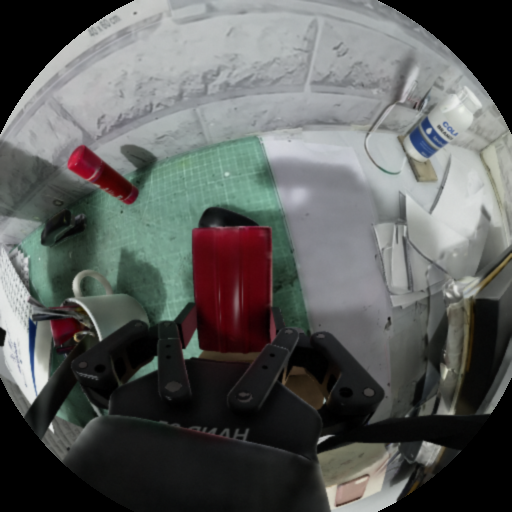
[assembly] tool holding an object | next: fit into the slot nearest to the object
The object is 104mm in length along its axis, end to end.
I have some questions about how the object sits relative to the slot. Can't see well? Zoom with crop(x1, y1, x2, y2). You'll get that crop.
crop(160, 160, 400, 400)
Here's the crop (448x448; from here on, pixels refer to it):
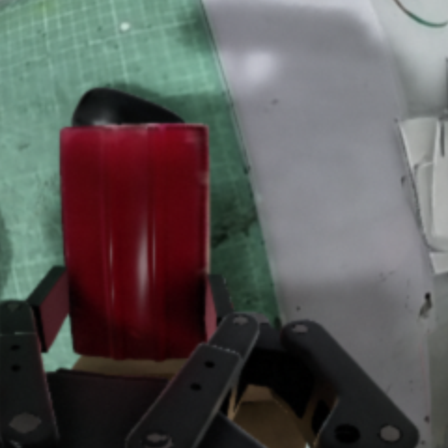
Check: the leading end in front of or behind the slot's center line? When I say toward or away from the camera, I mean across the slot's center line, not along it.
Behind
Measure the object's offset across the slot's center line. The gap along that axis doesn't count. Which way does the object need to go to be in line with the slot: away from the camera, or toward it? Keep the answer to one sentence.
It needs to go toward the camera.
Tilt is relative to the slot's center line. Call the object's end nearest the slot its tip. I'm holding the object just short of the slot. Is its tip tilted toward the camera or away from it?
Away from the camera.
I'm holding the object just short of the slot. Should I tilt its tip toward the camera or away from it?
Toward the camera.
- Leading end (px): (139, 359)
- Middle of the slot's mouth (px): (171, 376)
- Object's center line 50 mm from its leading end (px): (134, 255)
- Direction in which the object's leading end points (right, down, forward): [0.01, 1.00, 0.05]
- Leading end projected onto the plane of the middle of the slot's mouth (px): (140, 374)
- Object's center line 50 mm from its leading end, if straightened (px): (133, 252)
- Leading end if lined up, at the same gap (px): (170, 360)
